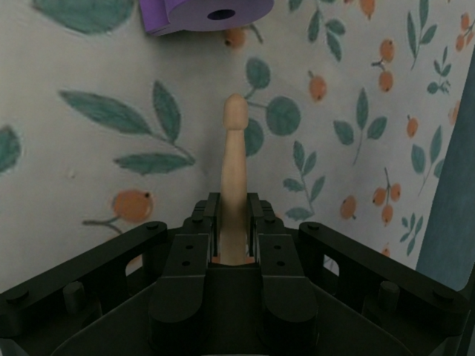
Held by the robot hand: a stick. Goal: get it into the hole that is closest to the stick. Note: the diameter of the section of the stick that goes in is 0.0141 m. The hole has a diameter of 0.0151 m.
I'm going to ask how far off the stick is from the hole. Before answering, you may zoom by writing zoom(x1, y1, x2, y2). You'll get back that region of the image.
zoom(100, 0, 330, 230)
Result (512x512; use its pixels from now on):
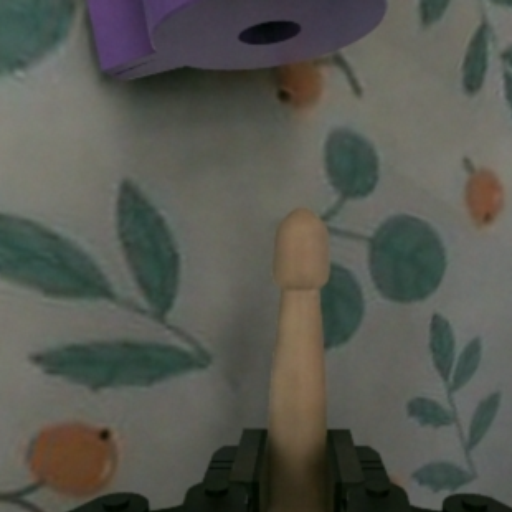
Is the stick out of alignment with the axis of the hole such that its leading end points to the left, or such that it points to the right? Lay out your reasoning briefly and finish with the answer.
Leading end at (301, 208)
50 mm back along its center line: (300, 411)
If it were straight, that would be at (328, 409)
The difference has a component of 28.2 px to the left
At about 3.87 px/mm, that's 28.2 / 3.87 = 7.3 mm
Its tail end leans asin(7.3 / 50) = 8° that way, so its leading end points to the right
Answer: right
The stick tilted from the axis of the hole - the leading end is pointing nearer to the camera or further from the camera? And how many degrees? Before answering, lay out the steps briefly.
If it were straight, the stick would be seen about 87° from end-on
It's seen about 87° from end-on
Its tail end leans 87 - 87 = 0°
Answer: 0 degrees
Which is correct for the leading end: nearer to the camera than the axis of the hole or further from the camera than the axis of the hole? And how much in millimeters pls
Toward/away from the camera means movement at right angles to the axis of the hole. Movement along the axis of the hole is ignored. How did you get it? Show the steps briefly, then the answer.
Leading end at (301, 208), hole at (269, 33)
Gap along the axis ≈ 40.4 mm
Pushed straight in, it lands at (276, 15)
Its miss has a component of 16.3 px nearer to the camera
Scale that way ≈ 1.57 px/mm
Offset = 16.3 / 1.57 = 10.4 mm
Answer: 10.4 mm nearer
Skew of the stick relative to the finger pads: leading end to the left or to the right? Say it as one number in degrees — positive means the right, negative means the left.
0
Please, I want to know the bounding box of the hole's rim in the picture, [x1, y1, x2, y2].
[238, 20, 301, 44]
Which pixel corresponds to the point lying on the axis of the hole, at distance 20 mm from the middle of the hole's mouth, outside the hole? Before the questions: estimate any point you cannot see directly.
(282, 124)
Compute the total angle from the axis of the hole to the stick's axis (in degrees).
8
